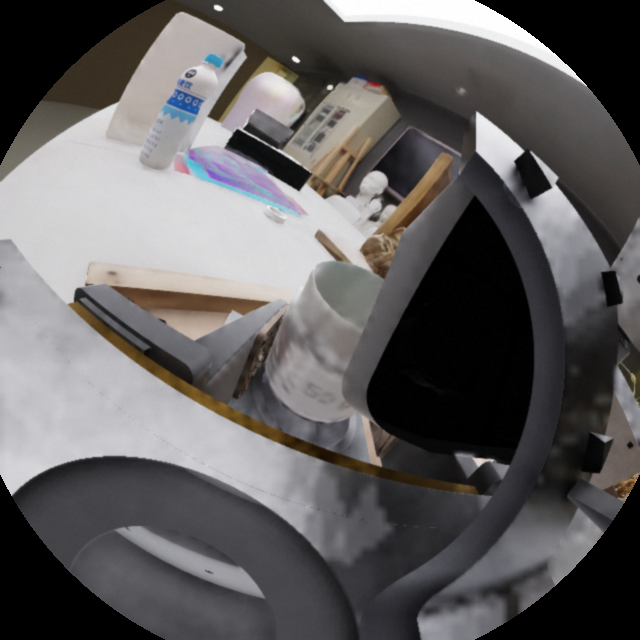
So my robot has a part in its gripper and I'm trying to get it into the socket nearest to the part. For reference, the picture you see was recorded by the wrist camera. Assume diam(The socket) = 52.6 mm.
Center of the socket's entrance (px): (309, 398)
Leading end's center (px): (316, 377)
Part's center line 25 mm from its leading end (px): (339, 343)
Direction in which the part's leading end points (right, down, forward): [-0.39, 0.70, 0.59]
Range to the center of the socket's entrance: 12.3 cm
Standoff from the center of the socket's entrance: 10 mm
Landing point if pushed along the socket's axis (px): (304, 387)
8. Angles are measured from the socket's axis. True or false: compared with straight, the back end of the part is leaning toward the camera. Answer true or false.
true
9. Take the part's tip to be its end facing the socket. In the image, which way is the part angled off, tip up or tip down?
Tip down
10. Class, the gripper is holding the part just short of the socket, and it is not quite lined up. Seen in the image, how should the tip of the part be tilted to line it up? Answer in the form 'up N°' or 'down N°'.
up 9°
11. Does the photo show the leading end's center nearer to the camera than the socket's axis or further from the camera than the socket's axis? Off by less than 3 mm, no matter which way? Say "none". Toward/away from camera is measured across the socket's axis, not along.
none
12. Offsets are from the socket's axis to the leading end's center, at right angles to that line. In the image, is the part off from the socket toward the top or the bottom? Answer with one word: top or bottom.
top
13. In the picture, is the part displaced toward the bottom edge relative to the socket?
No
